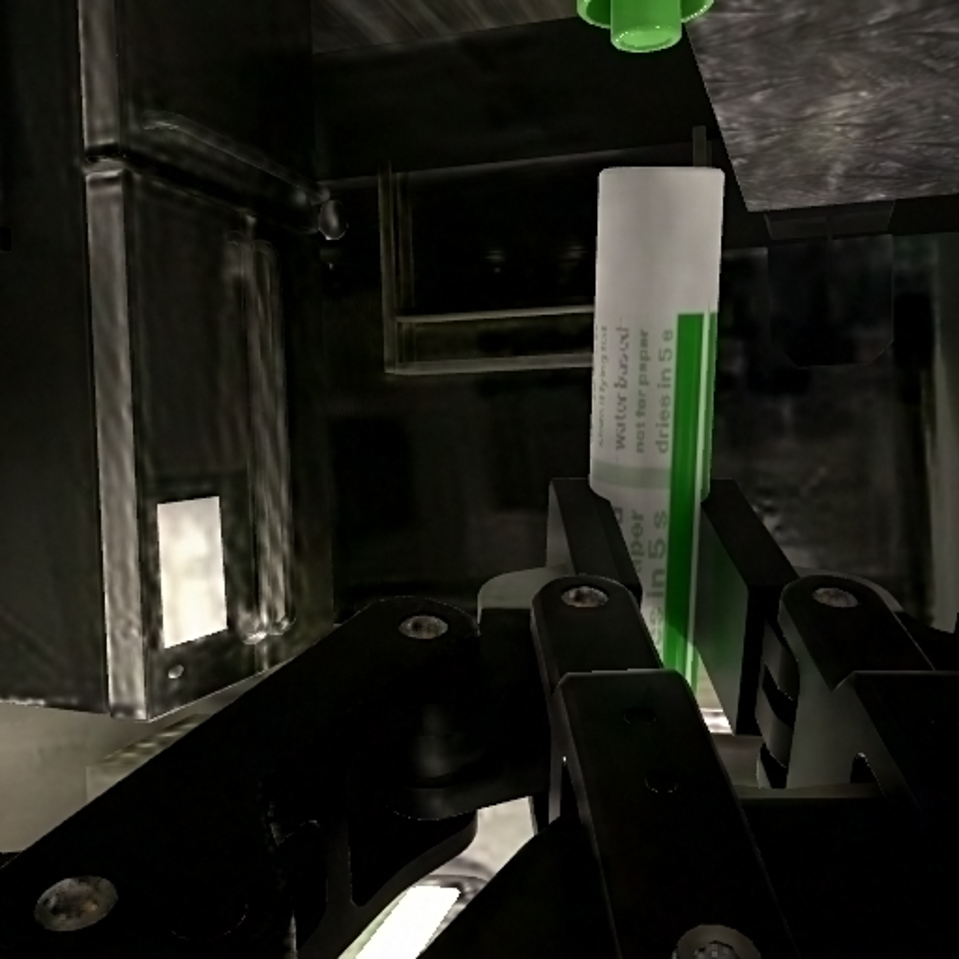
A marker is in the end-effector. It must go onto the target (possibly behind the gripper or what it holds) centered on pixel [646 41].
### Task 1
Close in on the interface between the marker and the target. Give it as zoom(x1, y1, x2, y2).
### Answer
zoom(390, 0, 930, 540)
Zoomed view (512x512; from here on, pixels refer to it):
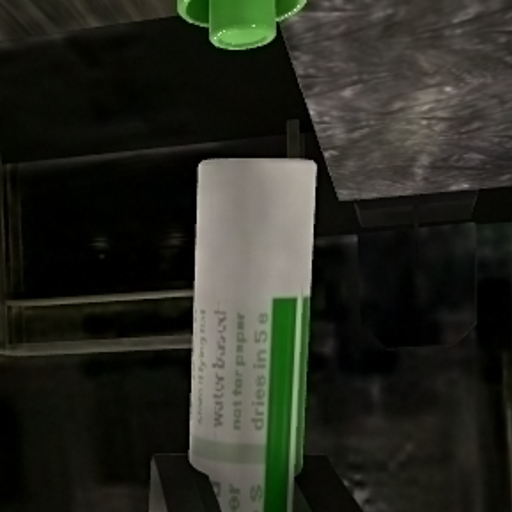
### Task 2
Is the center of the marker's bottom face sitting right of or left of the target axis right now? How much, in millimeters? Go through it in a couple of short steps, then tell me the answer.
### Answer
Leading end at [257, 160], target at [242, 39]
Gap along the axis ≈ 18.0 mm
Pushed straight on, it lands at [253, 34]
Its miss has a component of 11.0 px right
Scale that way ≈ 6.99 px/mm
Offset = 11.0 / 6.99 = 1.6 mm
So: right, 1.6 mm
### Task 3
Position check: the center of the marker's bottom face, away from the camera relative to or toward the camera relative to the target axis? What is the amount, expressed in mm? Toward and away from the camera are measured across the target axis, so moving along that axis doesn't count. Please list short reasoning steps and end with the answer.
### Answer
Leading end at [257, 160], target at [242, 39]
Gap along the axis ≈ 18.0 mm
Pushed straight on, it lands at [253, 34]
Its miss has a component of 4.0 px toward the camera
Scale that way ≈ 2.39 px/mm
Offset = 4.0 / 2.39 = 1.7 mm
So: toward, 1.7 mm
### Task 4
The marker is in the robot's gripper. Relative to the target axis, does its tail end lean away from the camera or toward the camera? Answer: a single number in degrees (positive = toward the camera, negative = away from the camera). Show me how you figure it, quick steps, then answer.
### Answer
If it were straight, the marker would be seen about 77° from end-on
It's seen about 87° from end-on
Its tail end leans 87 - 77 = 10° away from the camera, so its leading end points toward the camera
So: -10
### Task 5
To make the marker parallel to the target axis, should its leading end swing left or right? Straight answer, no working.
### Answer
left
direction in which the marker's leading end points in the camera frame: [0.01, -0.98, -0.22]
